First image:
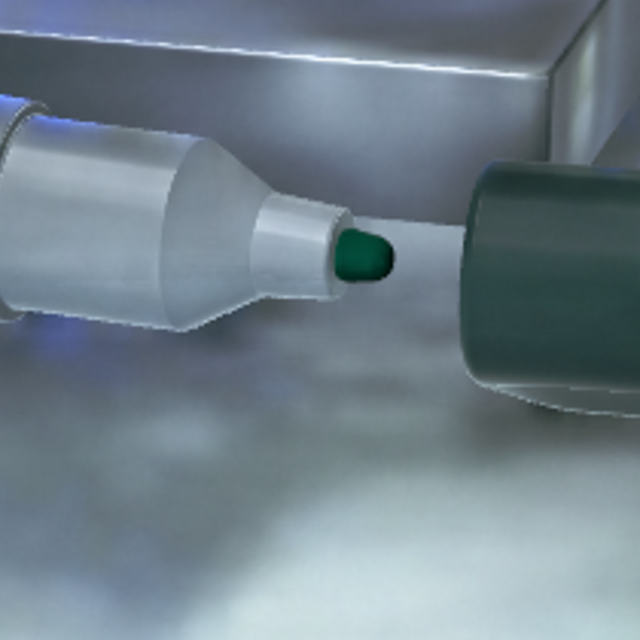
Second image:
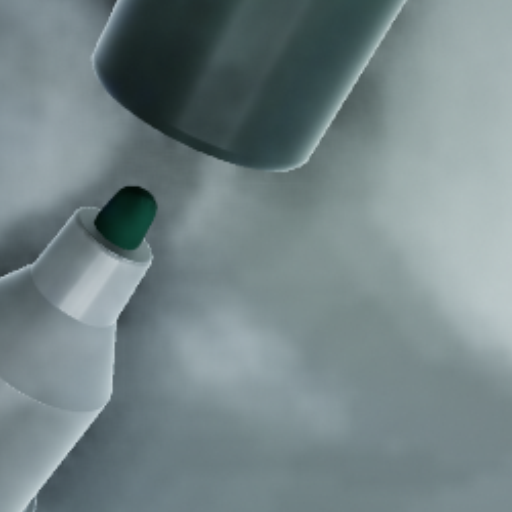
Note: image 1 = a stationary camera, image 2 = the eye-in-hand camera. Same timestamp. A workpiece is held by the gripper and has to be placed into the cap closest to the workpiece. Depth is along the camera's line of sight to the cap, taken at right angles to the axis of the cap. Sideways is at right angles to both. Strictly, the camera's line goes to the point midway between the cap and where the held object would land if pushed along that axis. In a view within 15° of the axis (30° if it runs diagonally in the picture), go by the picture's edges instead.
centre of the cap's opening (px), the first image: (482, 271)
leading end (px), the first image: (392, 260)
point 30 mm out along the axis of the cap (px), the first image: (98, 242)
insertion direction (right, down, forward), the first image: [0.96, 0.08, -0.26]
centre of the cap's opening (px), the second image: (197, 110)
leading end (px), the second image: (145, 192)
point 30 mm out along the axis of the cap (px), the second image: (27, 423)
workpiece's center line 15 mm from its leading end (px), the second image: (41, 338)
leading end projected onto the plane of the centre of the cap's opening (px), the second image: (190, 107)
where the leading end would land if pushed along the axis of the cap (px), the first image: (483, 267)
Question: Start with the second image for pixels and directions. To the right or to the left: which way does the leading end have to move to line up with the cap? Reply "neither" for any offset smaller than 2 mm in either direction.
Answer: neither
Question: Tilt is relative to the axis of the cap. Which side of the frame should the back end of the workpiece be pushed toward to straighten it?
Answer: Right
